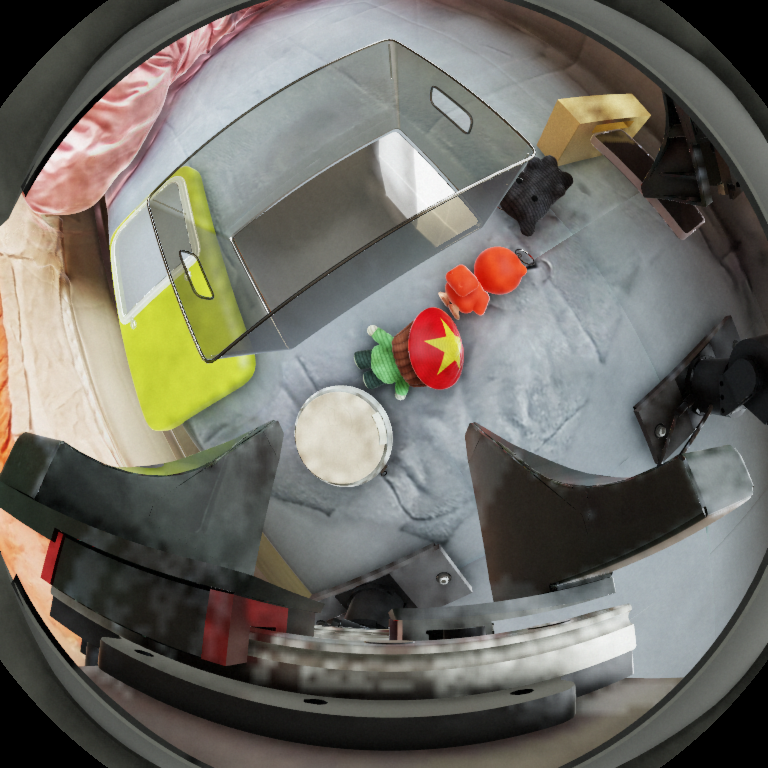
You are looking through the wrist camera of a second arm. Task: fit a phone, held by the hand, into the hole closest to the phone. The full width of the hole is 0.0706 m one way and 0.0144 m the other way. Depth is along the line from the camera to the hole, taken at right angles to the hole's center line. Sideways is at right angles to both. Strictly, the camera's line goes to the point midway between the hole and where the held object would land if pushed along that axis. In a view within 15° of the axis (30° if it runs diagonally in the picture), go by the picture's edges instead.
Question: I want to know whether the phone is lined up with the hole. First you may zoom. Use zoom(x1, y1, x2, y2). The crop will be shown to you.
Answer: zoom(520, 70, 740, 290)
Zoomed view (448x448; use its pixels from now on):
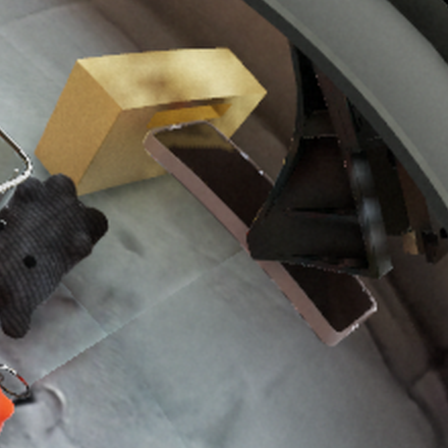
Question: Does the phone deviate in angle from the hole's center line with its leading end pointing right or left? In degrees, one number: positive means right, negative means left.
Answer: -11
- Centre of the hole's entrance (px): [191, 114]
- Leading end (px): [172, 129]
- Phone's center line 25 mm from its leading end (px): [206, 160]
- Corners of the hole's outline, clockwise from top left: [155, 112], [233, 103], [222, 117], [145, 128]
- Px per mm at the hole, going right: 1.6
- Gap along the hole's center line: 4.3 mm
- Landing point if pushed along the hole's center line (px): [167, 124]
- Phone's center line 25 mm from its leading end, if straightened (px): [200, 165]
